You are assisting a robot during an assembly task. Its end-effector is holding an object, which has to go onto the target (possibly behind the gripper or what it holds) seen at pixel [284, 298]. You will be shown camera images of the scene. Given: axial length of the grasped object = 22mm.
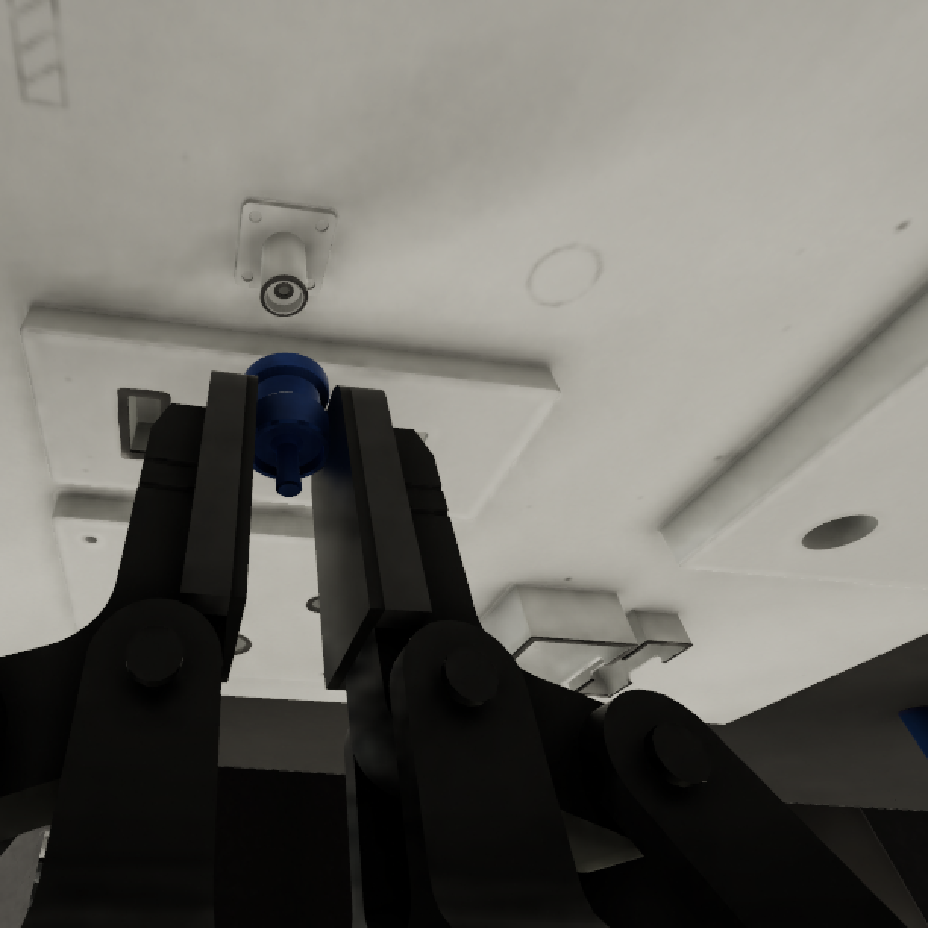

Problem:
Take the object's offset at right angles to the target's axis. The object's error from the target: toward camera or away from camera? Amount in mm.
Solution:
Away from camera, 7.2 mm.
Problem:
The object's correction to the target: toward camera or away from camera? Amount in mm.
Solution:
Toward camera, 7.2 mm.
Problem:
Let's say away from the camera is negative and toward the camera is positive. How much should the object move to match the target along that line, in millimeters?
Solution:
+7.2 mm
